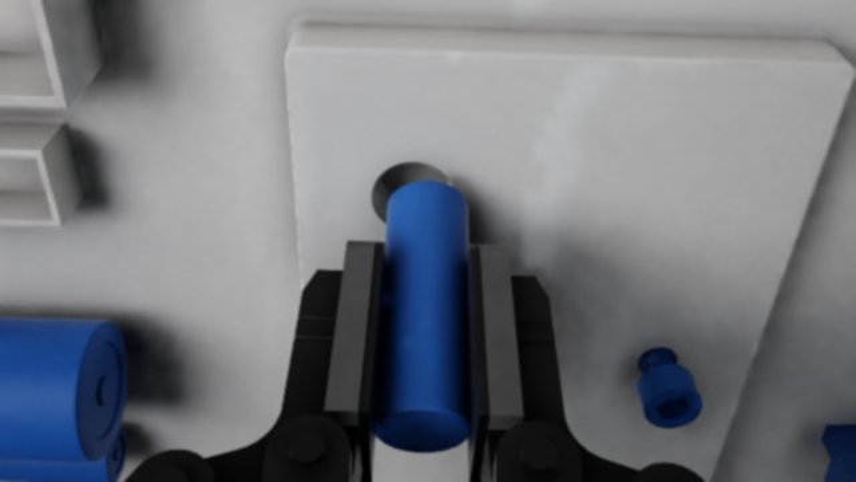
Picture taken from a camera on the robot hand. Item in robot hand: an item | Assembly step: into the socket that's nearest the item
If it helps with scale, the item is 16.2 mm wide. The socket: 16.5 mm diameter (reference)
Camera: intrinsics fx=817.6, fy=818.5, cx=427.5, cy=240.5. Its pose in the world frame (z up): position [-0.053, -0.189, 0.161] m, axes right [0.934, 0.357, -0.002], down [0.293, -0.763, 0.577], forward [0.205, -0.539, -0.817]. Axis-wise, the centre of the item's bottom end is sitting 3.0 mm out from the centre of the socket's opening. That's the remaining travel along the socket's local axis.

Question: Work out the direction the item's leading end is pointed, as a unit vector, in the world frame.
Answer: [-0.08, 0.25, -0.96]
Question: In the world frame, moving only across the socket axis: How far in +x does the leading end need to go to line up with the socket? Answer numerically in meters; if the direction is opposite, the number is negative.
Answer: -0.0028
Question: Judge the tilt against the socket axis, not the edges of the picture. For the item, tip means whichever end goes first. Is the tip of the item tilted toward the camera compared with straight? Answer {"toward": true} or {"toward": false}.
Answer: {"toward": true}
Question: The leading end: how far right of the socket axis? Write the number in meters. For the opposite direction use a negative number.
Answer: 0.0030
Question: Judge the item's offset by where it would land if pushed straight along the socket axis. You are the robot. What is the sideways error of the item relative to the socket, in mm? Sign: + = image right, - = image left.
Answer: +3.0 mm
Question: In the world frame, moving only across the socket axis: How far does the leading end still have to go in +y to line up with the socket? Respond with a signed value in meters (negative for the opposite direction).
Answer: -0.0011
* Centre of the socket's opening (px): (413, 198)
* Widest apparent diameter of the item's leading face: 80 px
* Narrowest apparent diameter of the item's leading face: 53 px
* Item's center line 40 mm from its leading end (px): (423, 383)
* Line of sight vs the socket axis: 32°
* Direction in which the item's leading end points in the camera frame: [0.02, -0.77, 0.63]
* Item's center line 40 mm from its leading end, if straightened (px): (427, 342)
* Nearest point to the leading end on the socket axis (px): (413, 206)
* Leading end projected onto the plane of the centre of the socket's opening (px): (427, 198)
